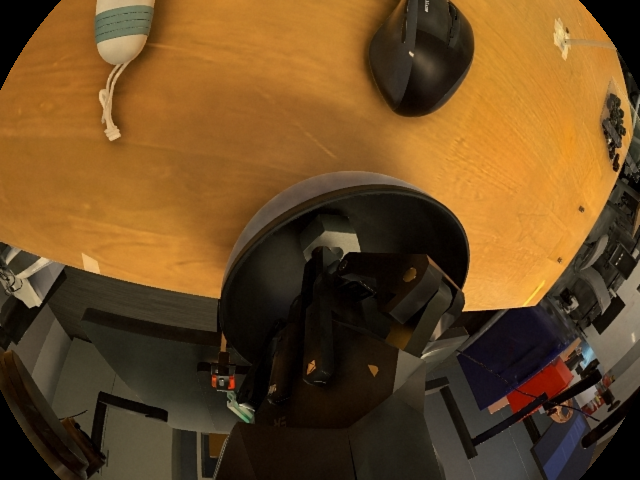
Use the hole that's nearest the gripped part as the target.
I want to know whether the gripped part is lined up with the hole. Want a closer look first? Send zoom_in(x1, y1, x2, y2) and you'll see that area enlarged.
zoom_in(270, 190, 370, 290)
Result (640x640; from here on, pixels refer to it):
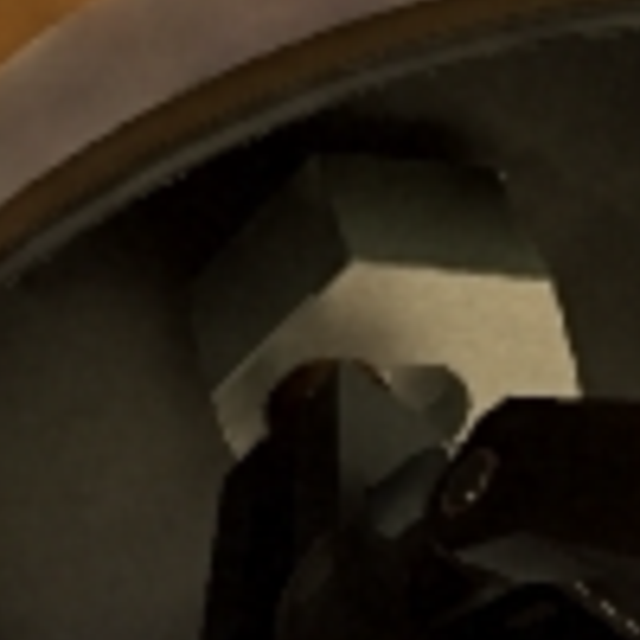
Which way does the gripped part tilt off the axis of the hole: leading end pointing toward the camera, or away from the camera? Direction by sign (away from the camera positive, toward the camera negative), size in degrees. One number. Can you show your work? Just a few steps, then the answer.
If it were straight, the gripped part would be seen about 41° from end-on
It's seen about 41° from end-on
Its rear end leans 41 - 41 = 0°
Answer: 0
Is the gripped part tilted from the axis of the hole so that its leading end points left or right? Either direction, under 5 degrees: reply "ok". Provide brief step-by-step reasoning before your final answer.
Leading end at [327, 405]
10 mm back along its center line: [343, 461]
If it were straight, that would be at [343, 461]
The difference has a component of 0.2 px left
At about 8.91 px/mm, that's 0.2 / 8.91 = 0.0 mm
Its rear end leans asin(0.0 / 10) = 0° that way
Answer: ok
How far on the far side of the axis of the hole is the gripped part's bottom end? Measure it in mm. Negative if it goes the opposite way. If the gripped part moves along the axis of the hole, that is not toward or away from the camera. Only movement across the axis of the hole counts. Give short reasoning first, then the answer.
Leading end at [327, 405], hole at [407, 414]
Gap along the axis ≈ 1.9 mm
Pushed straight in, it lands at [324, 395]
Its miss has a component of 43.5 px toward the camera
Scale that way ≈ 6.28 px/mm
Offset = 43.5 / 6.28 = 6.9 mm
Answer: -6.9
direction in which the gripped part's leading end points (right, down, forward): [-0.18, -0.59, 0.79]
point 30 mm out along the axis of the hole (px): [468, 592]
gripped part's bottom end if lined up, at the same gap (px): [410, 424]
